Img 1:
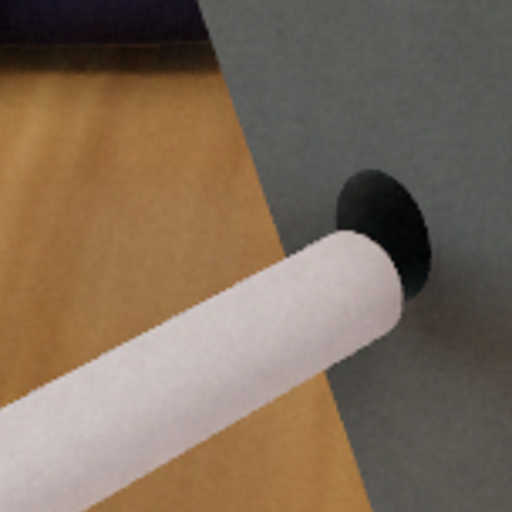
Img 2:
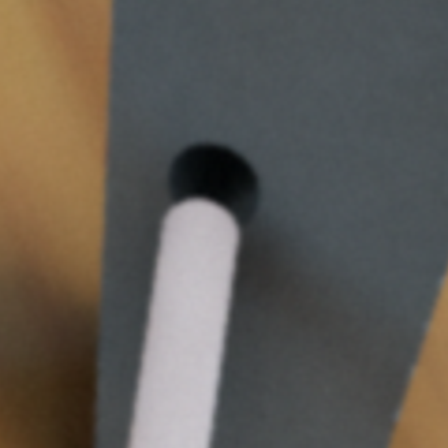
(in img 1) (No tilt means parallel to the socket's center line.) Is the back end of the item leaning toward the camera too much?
Yes
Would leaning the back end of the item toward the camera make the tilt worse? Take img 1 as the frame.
Yes
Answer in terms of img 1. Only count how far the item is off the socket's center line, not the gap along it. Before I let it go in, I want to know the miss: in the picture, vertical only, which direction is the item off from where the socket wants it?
Down
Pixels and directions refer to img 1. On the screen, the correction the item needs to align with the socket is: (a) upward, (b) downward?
(a) upward
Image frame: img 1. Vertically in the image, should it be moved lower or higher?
Higher
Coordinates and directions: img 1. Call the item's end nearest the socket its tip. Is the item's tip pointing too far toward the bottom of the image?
No
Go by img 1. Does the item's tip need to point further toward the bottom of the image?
Yes
